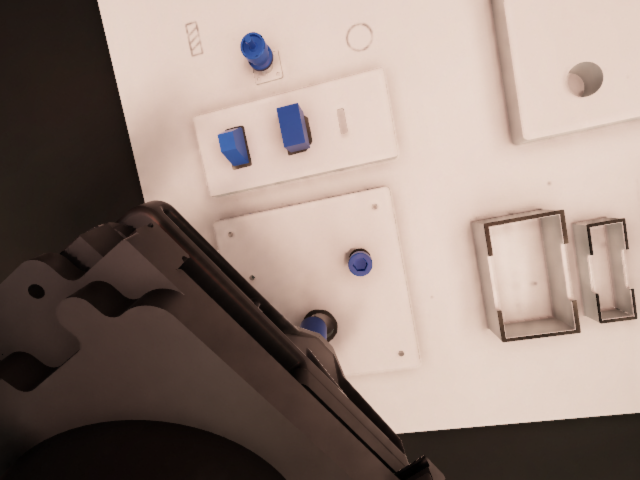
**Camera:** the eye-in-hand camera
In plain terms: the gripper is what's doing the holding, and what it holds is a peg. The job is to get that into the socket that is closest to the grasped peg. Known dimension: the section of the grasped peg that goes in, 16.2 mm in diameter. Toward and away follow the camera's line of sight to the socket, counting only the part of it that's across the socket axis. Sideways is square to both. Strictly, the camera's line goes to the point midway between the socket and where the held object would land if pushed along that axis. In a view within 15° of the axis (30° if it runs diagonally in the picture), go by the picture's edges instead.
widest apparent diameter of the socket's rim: 28 px
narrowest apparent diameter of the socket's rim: 26 px
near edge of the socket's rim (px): (324, 314)
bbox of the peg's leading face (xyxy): [299, 315, 326, 340]
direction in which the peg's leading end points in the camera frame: [0.03, -0.21, 0.98]

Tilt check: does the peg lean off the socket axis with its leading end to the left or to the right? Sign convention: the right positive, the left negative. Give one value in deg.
-8
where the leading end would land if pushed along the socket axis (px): (314, 324)
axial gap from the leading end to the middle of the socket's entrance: 7 mm
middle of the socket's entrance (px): (320, 326)

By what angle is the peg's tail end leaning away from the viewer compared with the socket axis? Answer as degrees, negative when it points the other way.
+4

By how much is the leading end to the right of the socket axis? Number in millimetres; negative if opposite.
-4

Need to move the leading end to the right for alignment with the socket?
yes
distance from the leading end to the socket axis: 4 mm
